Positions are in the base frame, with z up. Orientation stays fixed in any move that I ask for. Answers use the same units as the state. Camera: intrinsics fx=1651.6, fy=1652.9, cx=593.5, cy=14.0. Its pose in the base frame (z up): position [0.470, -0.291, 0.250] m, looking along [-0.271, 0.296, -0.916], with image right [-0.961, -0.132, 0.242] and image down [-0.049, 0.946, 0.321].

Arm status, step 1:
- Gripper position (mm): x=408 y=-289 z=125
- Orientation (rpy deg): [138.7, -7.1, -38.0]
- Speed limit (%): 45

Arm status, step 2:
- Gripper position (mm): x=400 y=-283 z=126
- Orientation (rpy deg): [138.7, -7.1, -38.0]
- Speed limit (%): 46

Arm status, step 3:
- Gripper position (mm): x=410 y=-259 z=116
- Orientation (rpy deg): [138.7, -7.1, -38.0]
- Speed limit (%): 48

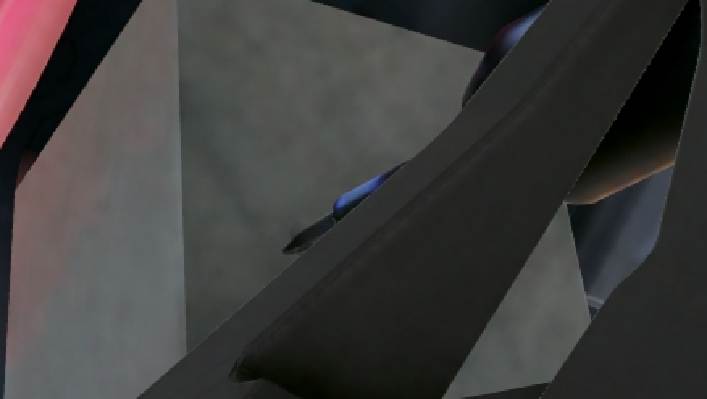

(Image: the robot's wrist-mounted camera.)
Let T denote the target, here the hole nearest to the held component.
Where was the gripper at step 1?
x=408 y=-289 z=125
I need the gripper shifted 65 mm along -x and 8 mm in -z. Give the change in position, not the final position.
x=-65 y=0 z=-8
